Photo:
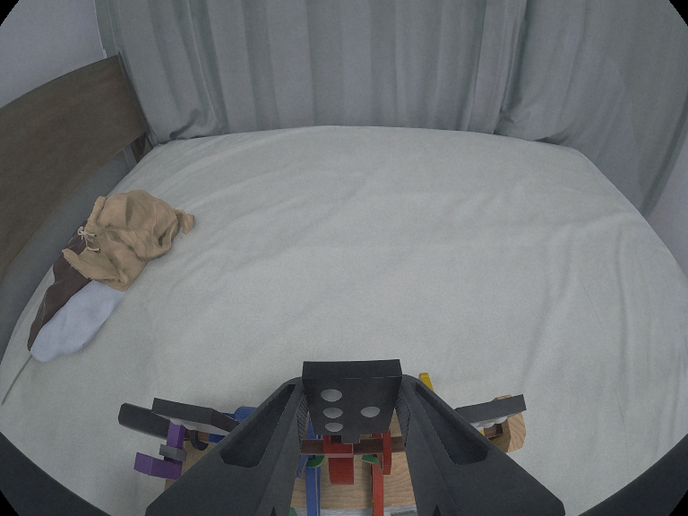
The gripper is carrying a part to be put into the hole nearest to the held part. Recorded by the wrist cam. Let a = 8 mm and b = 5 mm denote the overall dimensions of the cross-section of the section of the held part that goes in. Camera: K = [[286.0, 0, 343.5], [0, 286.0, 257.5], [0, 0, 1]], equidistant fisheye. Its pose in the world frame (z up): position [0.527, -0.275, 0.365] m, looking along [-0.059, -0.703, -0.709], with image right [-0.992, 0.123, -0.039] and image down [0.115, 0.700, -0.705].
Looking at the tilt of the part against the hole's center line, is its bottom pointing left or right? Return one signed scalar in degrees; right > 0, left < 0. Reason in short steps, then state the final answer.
Bottom at (350, 440)
50 mm back along its center line: (351, 382)
If it were straight, that would be at (347, 418)
The difference has a component of 4.9 px right
At about 3.28 px/mm, that's 4.9 / 3.28 = 1.5 mm
Its top leans asin(1.5 / 50) = 2° that way, so its bottom points left
Answer: -2
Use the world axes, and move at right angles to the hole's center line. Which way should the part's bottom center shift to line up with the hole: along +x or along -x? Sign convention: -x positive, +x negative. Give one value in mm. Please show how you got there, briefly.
Move right ≈ -6.3 mm, along [-0.99, 0.12, 0.00]
Move toward the bottom of the picture ≈ -4.0 mm, along [0.12, 0.99, 0.00]
x: -6.3 × -0.99 + -4.0 × 0.12 = 5.8 mm
Answer: -5.8
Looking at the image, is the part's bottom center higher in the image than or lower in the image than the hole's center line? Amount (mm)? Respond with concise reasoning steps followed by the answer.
Bottom at (350, 440), hole at (337, 436)
Gap along the axis ≈ 10.9 mm
Pushed straight in, it lands at (350, 443)
Its miss has a component of 7.6 px toward the bottom of the picture
Scale that way ≈ 1.9 px/mm
Offset = 7.6 / 1.9 = 4.0 mm
Answer: lower, 4.0 mm
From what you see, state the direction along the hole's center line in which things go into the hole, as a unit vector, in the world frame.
[0.00, 0.00, -1.00]
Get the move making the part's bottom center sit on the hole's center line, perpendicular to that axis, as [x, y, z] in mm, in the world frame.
[5.8, -4.7, 0.0]
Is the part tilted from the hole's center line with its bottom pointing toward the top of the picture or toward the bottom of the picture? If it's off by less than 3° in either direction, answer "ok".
down
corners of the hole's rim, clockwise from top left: (327, 429), (348, 429), (348, 443), (327, 443)
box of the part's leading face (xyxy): [342, 436, 358, 444]
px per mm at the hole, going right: 2.0
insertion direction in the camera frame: [0.04, 0.70, 0.71]
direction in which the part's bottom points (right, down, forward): [0.01, 0.86, 0.51]
